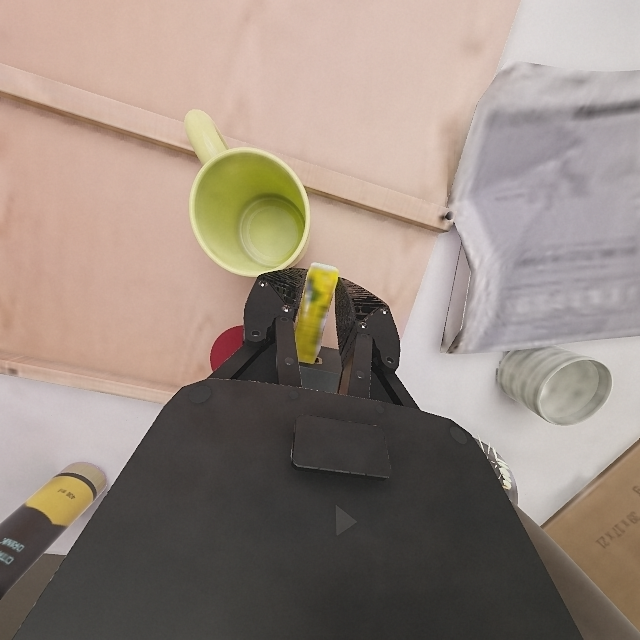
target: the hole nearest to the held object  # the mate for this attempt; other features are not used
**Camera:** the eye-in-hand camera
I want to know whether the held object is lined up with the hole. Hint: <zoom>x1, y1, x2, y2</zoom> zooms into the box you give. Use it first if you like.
<zoom>260, 250, 390, 380</zoom>
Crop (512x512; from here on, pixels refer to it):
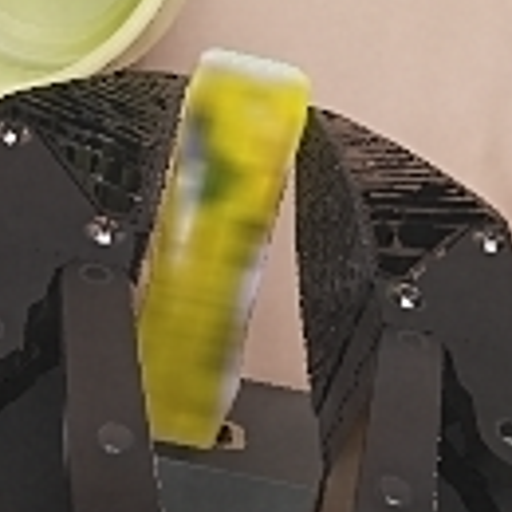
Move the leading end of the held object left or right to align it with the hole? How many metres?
0.002 m right
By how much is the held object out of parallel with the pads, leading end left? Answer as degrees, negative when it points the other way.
-1
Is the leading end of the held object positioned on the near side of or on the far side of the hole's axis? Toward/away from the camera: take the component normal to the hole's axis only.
near side
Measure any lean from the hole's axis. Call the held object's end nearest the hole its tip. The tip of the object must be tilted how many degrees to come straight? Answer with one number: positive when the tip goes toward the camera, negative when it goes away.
+15°
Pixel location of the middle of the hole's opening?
x=176, y=424
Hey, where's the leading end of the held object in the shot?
x=168, y=432
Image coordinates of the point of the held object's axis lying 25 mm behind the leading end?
x=188, y=348
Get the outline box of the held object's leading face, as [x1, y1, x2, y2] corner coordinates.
[119, 413, 213, 453]
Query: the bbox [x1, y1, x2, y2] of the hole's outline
[119, 403, 232, 446]
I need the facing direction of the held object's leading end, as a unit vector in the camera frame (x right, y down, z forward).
[-0.22, 0.85, 0.47]
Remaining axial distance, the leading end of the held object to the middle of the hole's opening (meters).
0.003 m
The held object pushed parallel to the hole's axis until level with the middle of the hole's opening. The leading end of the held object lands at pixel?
x=165, y=445
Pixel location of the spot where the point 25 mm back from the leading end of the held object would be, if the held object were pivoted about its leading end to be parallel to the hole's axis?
x=190, y=336
